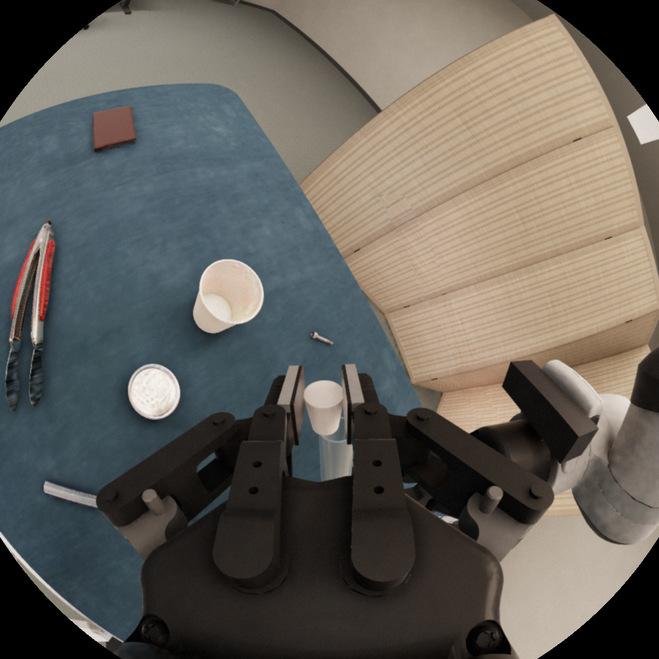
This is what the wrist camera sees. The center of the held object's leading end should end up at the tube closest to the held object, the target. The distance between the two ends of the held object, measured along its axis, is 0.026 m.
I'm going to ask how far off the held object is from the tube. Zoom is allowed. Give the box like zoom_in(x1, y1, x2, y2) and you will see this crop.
zoom_in(260, 350, 370, 460)
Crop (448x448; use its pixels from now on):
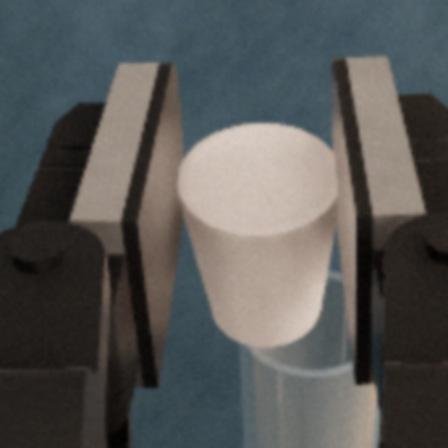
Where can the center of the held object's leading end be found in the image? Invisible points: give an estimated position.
[266, 308]
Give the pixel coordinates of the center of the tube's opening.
[313, 318]
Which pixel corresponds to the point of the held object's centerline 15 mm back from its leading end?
[262, 235]
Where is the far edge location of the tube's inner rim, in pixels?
[312, 272]
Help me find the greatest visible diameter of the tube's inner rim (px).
134
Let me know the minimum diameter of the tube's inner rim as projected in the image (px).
93
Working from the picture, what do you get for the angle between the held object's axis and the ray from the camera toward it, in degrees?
40
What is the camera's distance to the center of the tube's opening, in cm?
15.6 cm
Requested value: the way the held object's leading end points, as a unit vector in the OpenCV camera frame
[0.02, 0.87, 0.50]
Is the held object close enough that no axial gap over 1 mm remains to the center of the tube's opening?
Yes
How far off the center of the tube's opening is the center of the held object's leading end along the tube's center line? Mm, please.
0.7 mm
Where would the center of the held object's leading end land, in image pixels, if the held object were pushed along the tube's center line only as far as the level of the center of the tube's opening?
[266, 311]
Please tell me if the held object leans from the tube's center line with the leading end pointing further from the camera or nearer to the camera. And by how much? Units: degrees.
5° further
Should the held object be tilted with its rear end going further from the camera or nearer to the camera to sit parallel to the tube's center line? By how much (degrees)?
5° further
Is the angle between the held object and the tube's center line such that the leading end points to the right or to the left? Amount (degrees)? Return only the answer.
1° right
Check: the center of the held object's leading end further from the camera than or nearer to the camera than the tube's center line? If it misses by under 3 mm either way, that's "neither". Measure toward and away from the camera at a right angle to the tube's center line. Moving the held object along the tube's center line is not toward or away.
neither
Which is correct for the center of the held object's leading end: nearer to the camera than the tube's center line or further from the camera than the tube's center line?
Further
